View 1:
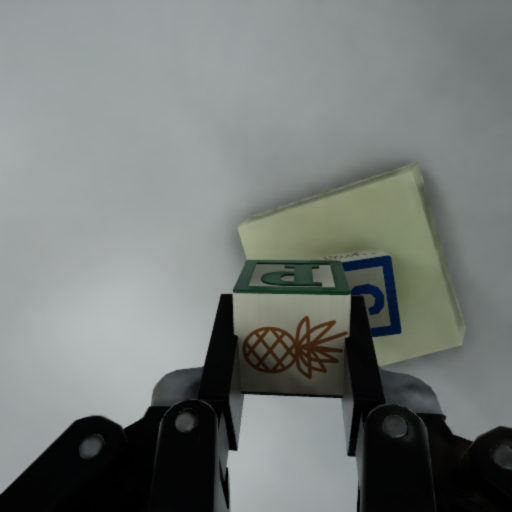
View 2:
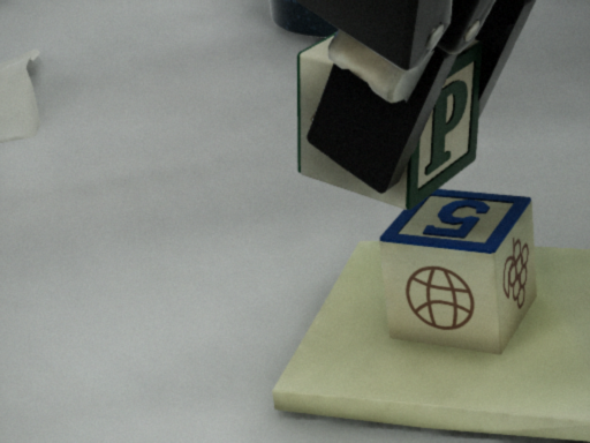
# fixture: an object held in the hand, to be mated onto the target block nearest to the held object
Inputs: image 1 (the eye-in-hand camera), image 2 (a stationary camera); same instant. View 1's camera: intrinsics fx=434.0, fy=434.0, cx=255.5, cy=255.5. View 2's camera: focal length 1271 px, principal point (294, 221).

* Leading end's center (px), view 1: (292, 304)
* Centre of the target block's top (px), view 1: (355, 300)
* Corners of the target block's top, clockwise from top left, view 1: (309, 267), (391, 254), (402, 333), (322, 344)
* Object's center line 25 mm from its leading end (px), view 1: (291, 337)
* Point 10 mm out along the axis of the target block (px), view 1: (359, 306)
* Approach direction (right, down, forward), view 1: [0.11, -0.11, 0.99]
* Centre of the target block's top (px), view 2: (456, 217)
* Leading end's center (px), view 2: (387, 167)
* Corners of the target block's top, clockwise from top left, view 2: (421, 187), (532, 196), (494, 250), (377, 238)
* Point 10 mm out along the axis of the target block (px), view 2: (453, 180)
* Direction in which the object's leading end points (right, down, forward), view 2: [0.01, 0.86, 0.50]
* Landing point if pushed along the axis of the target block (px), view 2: (396, 254)
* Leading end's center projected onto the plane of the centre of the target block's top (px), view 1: (294, 290)
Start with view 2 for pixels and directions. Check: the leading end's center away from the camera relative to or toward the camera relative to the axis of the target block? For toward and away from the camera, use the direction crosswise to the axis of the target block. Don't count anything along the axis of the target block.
Toward
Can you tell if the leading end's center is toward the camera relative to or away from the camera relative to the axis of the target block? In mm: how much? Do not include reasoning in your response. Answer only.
Toward, 16.9 mm
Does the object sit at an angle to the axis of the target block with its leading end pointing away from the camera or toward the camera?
Away
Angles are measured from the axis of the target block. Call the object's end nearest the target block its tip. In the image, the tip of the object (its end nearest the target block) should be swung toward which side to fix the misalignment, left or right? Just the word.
right
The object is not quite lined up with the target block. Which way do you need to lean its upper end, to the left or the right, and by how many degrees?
To the left, 7°
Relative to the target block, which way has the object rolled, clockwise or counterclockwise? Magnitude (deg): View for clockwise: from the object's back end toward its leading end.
Clockwise, 10 deg
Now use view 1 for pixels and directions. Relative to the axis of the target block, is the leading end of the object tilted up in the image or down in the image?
Up
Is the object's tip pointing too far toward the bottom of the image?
No
